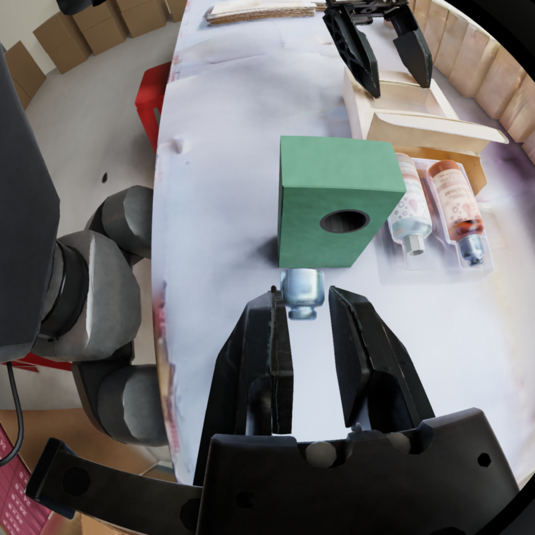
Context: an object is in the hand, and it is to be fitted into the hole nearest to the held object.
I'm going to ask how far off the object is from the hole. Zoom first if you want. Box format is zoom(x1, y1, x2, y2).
zoom(170, 160, 370, 360)
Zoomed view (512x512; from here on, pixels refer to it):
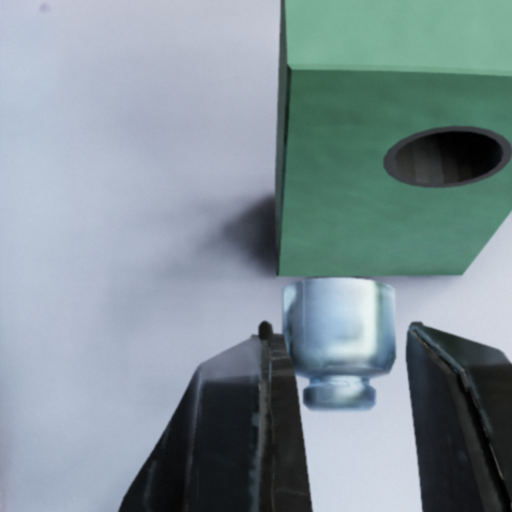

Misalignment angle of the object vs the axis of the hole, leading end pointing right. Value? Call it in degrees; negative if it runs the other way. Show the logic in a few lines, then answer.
Leading end at [338, 290]
10 mm back along its center line: [339, 355]
If it were straight, that would be at [340, 354]
The difference has a component of 1.9 px left
At about 6.64 px/mm, that's 1.9 / 6.64 = 0.3 mm
Its tail end leans asin(0.3 / 10) = 2° that way, so its leading end points right
Final answer: 2

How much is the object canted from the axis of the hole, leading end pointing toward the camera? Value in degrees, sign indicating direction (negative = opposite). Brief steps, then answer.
Leading end at [338, 290]
10 mm back along its center line: [339, 355]
If it were straight, that would be at [340, 354]
The difference has a component of 1.0 px away from the camera
At about 1.6 px/mm, that's 1.0 / 1.6 = 0.6 mm
Its tail end leans asin(0.6 / 10) = 3° that way, so its leading end points toward the camera
Final answer: 3

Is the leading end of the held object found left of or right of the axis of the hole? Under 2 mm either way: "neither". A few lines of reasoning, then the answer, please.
Leading end at [338, 290], hole at [448, 159]
Gap along the axis ≈ 22.8 mm
Pushed straight in, it lands at [331, 159]
Its miss has a component of 116.4 px left
Scale that way ≈ 5.97 px/mm
Offset = 116.4 / 5.97 = 19.5 mm
Final answer: left
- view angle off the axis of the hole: 62°
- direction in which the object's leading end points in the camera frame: [0.01, -0.96, 0.27]
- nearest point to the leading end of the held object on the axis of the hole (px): [463, 288]
